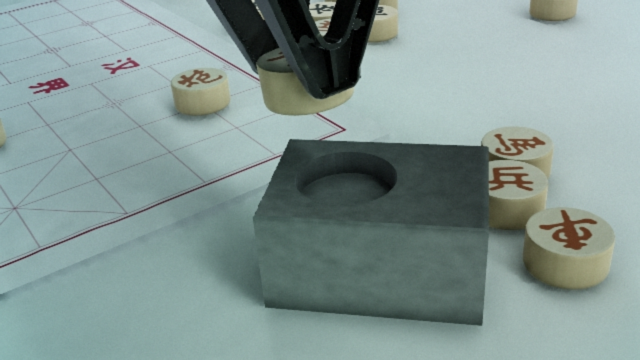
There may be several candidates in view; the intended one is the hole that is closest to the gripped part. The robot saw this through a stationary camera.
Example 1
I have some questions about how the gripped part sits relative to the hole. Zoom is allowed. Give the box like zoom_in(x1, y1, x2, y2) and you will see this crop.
zoom_in(160, 0, 460, 300)
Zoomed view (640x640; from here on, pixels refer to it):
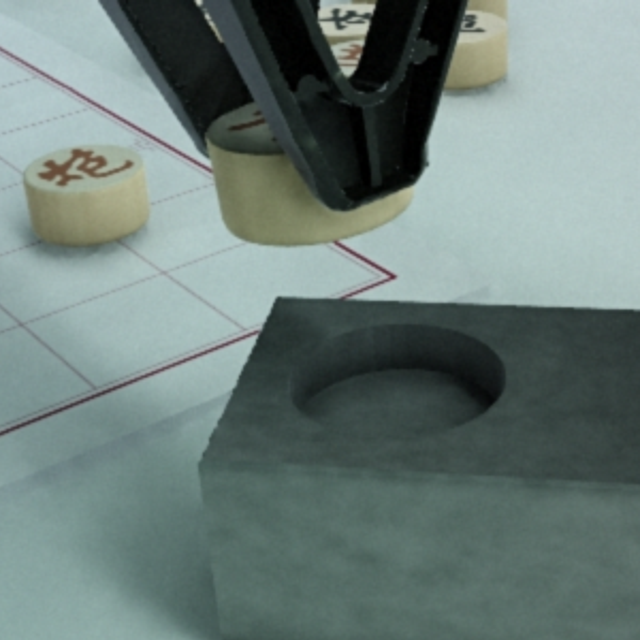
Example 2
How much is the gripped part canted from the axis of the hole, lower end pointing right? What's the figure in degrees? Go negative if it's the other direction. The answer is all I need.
5
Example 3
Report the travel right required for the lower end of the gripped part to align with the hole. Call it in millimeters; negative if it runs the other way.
8.6
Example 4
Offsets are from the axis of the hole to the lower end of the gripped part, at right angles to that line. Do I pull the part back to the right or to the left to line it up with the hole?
right
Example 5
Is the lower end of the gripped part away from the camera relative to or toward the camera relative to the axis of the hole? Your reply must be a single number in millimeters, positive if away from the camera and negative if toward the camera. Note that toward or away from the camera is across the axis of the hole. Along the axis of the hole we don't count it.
3.3
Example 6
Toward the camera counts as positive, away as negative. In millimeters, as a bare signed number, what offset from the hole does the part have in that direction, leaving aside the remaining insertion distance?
-3.3
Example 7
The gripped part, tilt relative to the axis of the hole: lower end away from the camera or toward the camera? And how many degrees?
3° toward
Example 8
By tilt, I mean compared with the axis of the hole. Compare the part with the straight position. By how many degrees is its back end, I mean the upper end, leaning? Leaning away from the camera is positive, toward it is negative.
+3°
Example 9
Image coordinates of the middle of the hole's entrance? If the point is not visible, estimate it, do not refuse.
[396, 377]
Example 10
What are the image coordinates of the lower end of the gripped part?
[319, 209]
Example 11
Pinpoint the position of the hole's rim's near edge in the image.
[402, 438]
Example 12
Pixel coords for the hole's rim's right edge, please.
[505, 370]
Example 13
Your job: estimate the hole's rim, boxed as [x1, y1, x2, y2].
[287, 324, 505, 438]
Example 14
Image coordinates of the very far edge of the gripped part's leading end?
[319, 173]
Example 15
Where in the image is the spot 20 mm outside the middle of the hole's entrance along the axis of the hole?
[389, 243]
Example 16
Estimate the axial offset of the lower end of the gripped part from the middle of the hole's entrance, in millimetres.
23.9
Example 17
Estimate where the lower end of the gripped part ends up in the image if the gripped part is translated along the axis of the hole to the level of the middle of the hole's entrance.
[332, 369]
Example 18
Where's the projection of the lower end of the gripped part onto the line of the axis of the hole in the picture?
[387, 215]
